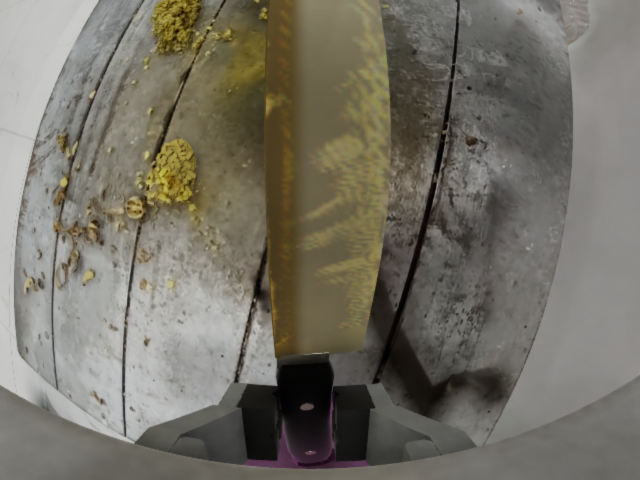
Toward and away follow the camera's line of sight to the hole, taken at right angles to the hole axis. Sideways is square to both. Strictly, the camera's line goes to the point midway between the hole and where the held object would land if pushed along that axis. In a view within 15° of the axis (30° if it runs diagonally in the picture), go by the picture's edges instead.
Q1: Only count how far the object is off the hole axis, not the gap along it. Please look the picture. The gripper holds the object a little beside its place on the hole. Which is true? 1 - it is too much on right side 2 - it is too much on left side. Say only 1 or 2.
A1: 2
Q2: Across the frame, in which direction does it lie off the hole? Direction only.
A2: left
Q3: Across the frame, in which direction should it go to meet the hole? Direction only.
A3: right
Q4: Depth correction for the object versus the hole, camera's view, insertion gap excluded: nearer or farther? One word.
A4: farther
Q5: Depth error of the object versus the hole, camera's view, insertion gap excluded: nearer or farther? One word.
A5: nearer
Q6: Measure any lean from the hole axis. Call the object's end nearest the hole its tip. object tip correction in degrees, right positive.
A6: 9
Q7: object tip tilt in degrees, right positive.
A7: -9
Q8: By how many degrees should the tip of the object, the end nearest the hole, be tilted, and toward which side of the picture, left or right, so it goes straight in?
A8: 9° to the right
